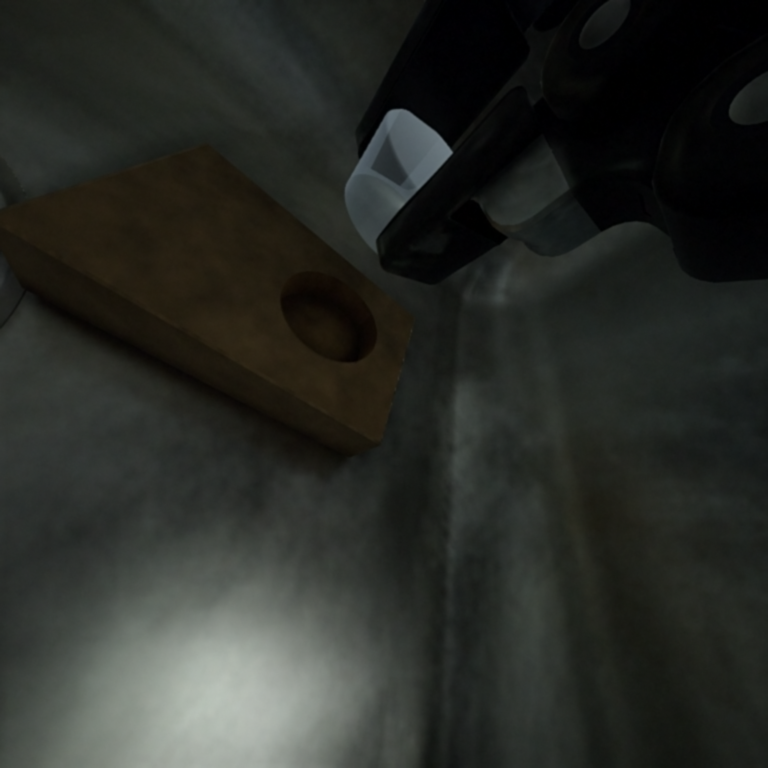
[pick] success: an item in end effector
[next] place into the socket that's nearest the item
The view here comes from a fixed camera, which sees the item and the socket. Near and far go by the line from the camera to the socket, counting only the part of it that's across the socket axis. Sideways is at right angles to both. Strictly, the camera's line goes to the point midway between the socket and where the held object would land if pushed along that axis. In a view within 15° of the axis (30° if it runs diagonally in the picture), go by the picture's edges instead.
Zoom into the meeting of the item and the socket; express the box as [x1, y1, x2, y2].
[150, 80, 480, 410]
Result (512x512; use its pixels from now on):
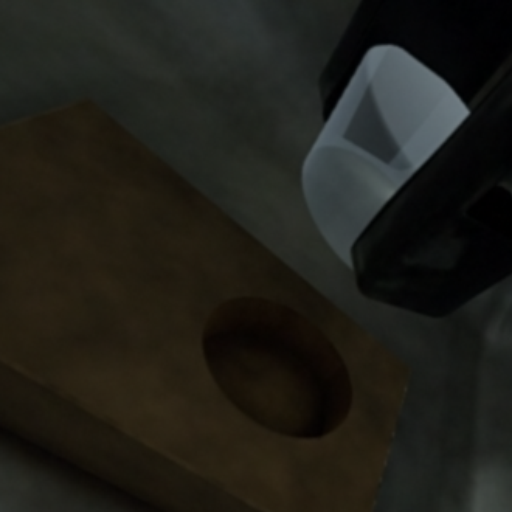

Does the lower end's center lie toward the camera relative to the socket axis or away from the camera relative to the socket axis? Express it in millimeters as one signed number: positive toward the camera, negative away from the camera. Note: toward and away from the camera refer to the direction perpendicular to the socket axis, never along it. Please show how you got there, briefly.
Lower end at (374, 220), socket at (285, 365)
Gap along the axis ≈ 21.9 mm
Pushed straight in, it lands at (313, 301)
Its miss has a component of 66.2 px away from the camera
Scale that way ≈ 3.09 px/mm
Offset = 66.2 / 3.09 = 21.4 mm
=> -21.4

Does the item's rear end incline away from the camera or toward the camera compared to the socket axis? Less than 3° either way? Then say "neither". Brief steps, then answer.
If it were straight, the item would be seen about 67° from end-on
It's seen about 59° from end-on
Its rear end leans 67 - 59 = 8° toward the camera, so its lower end points away from the camera
=> Toward
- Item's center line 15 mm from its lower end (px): (432, 151)
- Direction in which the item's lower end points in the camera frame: [-0.58, 0.27, 0.77]
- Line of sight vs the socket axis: 47°
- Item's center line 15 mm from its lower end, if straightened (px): (431, 143)
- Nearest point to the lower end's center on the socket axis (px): (350, 283)
